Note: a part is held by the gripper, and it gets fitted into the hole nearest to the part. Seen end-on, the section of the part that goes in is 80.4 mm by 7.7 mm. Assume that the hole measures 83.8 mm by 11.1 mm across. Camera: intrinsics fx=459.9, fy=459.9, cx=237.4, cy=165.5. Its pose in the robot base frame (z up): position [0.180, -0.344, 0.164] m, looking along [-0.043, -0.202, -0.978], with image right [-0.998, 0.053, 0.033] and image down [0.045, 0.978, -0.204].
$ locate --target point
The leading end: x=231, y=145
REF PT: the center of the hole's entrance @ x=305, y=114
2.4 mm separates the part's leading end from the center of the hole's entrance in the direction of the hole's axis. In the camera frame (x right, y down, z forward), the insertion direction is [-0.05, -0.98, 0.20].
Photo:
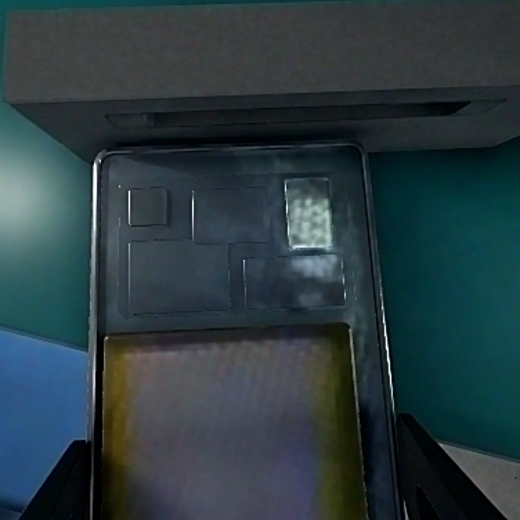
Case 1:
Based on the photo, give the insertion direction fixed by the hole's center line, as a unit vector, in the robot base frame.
[0.00, -1.00, 0.00]
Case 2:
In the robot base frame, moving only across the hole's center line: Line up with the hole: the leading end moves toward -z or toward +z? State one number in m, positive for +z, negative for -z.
+0.0193
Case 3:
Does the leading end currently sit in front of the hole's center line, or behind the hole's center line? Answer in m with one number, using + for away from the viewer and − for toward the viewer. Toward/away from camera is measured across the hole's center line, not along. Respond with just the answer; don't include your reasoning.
+0.0171
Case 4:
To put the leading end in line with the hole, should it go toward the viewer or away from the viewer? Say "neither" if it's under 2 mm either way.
Toward
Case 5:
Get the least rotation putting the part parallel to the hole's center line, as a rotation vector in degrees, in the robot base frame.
[0, 0, 1]
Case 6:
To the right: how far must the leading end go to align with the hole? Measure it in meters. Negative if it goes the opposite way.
+0.0212
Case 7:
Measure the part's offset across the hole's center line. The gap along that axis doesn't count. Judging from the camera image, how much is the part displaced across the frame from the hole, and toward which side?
21.2 mm toward the left
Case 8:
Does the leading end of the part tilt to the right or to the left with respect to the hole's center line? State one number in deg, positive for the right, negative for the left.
+1
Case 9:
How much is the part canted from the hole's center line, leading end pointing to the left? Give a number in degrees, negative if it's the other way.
-1
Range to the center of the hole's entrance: 12.3 cm
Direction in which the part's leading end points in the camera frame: [-0.04, -0.98, 0.21]
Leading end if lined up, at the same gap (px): x=306, y=123
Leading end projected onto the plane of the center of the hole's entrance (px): x=231, y=137
